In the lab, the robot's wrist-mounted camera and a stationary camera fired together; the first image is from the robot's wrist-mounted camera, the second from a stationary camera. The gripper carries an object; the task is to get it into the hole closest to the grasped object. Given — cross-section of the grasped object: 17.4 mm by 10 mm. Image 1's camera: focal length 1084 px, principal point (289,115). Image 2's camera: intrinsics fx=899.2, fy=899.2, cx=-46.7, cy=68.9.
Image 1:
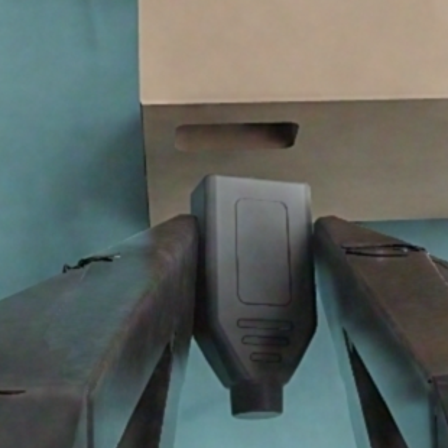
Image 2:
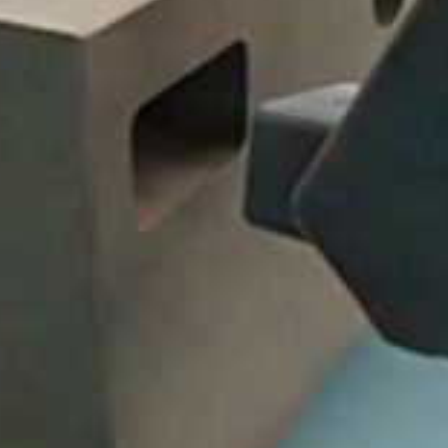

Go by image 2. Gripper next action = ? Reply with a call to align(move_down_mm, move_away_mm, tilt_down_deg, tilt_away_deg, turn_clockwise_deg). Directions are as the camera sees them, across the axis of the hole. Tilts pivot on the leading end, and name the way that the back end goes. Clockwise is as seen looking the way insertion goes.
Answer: align(0.6, -1.7, 1, 2, -15)
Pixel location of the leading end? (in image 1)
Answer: (249,186)
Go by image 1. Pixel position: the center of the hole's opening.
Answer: (236,137)
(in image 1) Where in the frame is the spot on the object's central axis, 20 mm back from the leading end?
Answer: (253,312)
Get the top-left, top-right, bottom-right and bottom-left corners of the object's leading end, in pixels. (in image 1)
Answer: (205,169), (313,180), (290,201), (187,192)
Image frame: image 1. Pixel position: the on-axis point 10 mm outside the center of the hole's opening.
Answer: (239,197)
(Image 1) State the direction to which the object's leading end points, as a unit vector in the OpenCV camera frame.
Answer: [-0.05, -0.91, 0.42]
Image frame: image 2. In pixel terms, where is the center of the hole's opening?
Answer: (194,131)
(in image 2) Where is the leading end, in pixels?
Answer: (293,149)
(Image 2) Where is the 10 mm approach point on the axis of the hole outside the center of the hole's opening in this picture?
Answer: (305,159)
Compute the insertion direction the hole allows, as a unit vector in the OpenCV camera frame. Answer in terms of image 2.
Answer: [-0.71, -0.18, 0.68]
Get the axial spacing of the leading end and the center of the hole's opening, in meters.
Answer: 0.0082
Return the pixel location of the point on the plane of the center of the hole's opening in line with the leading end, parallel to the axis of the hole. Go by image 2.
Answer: (204,127)
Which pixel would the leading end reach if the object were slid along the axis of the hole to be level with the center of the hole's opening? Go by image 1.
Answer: (247,137)
